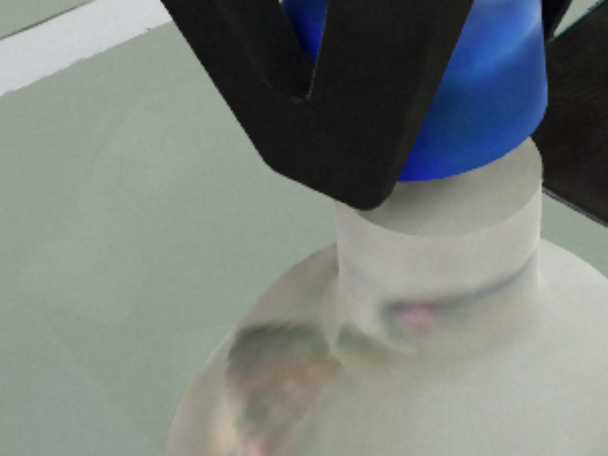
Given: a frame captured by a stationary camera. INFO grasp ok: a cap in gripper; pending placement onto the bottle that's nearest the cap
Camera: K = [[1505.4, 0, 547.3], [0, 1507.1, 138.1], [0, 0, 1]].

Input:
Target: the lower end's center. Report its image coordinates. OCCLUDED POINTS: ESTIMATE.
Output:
(422, 103)
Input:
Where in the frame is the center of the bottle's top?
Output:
(437, 165)
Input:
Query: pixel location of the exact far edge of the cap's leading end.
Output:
(421, 36)
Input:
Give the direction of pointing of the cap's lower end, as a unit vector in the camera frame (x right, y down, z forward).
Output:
[0.06, 0.80, 0.59]
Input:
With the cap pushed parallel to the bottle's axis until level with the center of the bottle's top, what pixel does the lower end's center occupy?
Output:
(423, 158)
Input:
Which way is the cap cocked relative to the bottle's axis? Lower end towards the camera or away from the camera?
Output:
Towards
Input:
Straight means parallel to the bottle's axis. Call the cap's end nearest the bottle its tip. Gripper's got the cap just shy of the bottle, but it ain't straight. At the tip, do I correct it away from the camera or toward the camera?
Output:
Away
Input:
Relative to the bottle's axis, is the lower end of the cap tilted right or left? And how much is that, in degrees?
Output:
5° right
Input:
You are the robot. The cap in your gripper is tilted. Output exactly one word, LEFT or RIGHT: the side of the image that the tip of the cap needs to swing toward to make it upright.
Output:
LEFT
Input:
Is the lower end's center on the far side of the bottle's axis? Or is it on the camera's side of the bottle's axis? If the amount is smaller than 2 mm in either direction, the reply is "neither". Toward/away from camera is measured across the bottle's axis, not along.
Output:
neither
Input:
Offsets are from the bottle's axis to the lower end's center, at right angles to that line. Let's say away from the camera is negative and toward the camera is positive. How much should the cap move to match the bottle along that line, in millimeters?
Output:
+1.5 mm
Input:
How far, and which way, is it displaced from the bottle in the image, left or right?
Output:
1.6 mm left
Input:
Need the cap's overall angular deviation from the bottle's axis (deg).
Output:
6
